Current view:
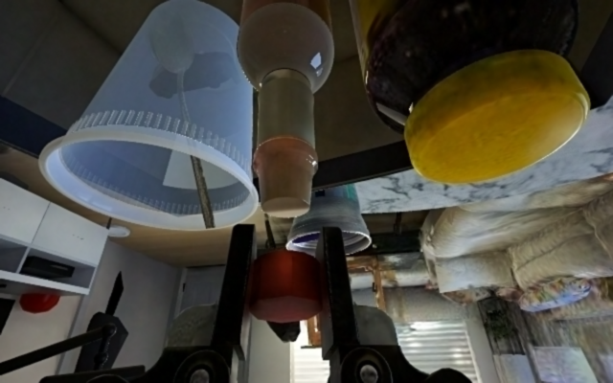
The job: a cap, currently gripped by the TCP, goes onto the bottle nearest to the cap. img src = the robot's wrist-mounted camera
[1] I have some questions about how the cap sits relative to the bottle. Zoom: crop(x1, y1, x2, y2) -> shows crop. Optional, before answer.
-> crop(180, 140, 380, 340)
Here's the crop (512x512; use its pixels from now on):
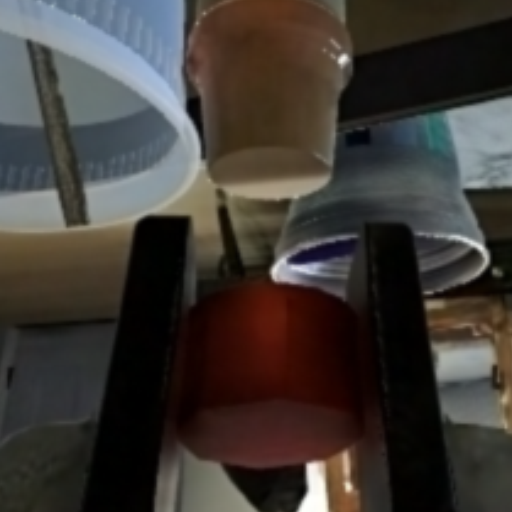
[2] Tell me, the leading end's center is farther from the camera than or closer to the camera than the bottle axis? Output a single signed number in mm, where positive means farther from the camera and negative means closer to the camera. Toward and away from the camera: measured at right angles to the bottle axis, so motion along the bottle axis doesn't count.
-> 4.7
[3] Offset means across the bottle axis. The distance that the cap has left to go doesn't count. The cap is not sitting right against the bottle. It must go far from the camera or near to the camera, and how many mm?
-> Near to the camera, by 4.7 mm.
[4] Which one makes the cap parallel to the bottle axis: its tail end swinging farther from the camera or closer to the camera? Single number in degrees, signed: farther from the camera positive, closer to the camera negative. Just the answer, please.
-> 13
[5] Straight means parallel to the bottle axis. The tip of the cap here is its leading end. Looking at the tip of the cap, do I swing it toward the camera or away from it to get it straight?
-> Toward
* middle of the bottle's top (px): (270, 175)
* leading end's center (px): (270, 328)
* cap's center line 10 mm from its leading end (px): (270, 400)
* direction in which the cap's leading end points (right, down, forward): [-0.04, -0.74, 0.67]
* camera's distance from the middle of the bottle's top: 10.5 cm
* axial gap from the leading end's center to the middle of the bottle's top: 20.9 mm
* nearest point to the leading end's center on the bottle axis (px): (268, 319)
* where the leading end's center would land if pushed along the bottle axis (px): (272, 188)
